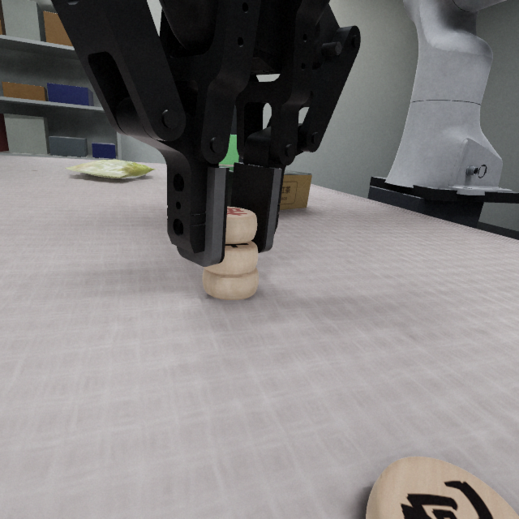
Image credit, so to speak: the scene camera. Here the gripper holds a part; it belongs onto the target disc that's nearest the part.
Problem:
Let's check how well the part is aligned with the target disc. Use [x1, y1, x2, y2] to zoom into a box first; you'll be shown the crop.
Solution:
[170, 190, 270, 290]
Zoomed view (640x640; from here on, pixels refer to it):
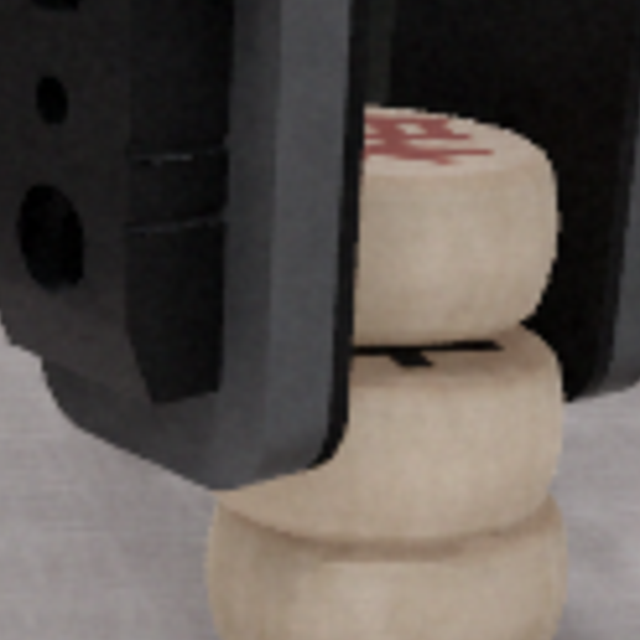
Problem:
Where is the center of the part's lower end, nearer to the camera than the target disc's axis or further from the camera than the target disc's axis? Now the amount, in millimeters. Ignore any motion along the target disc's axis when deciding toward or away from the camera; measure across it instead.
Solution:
Further, 2.1 mm
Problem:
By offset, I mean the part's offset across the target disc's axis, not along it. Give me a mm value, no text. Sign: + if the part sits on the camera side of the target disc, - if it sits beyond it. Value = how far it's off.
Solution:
-2.1
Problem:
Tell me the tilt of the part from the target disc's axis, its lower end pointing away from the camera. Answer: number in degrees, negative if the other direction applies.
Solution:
1
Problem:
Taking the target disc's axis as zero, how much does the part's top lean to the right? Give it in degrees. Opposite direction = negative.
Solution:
1
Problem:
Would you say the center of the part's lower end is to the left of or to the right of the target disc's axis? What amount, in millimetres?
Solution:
Left, 1.4 mm
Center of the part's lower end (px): [365, 296]
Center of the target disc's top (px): [384, 336]
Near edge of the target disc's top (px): [382, 390]
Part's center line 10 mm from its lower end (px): [374, 150]
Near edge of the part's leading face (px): [361, 349]
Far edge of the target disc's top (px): [386, 290]
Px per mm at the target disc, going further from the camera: 4.3
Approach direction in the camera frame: [-0.08, 0.94, 0.32]
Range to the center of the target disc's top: 14.5 cm
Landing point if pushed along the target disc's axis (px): [363, 326]
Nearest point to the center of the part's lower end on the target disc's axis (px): [386, 306]
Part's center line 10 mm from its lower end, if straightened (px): [373, 149]
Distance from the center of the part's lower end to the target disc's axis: 2.5 mm
